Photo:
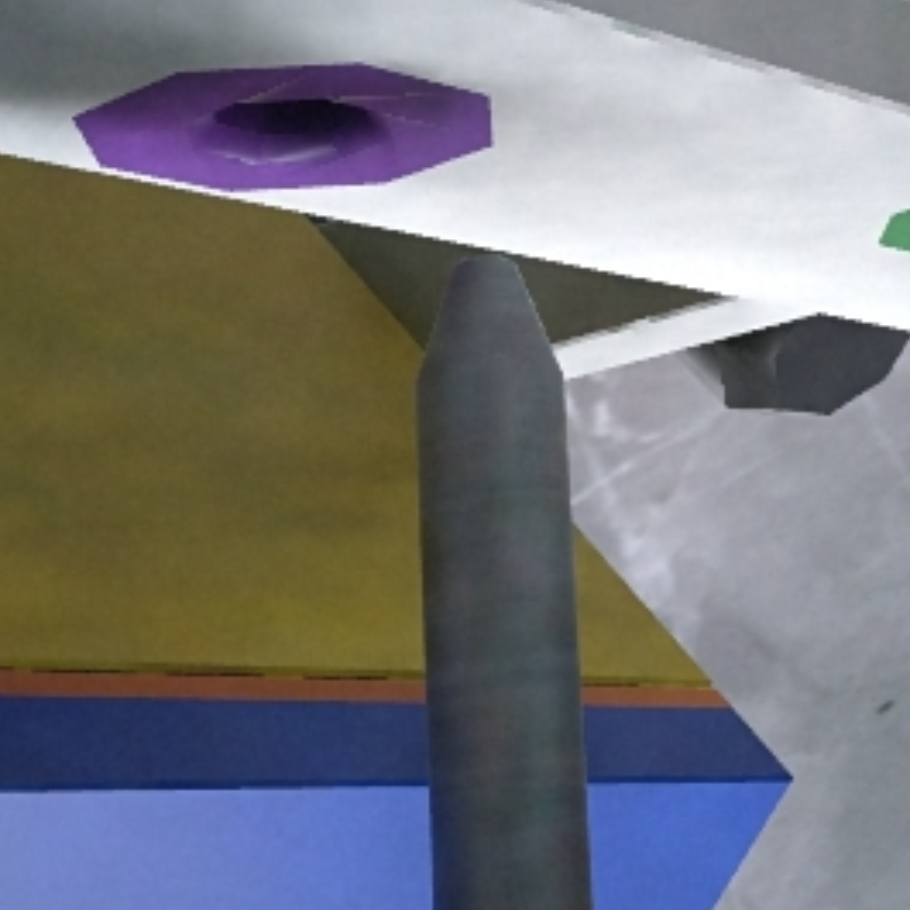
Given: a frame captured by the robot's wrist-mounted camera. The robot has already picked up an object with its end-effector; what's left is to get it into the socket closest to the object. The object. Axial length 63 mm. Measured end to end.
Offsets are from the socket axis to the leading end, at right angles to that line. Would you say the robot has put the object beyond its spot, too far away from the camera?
No
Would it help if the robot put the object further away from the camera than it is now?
Yes
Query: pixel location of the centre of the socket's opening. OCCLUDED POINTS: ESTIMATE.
[289, 131]
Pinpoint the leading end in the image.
[484, 259]
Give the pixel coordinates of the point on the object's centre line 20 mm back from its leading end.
[507, 770]
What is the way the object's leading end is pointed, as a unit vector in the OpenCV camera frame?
[-0.06, -0.94, 0.33]
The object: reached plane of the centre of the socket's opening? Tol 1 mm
no
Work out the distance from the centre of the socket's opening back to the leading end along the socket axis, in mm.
6.5 mm
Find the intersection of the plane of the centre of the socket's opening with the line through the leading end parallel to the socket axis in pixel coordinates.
[477, 107]
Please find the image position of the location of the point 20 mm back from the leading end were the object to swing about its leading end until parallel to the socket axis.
[507, 769]
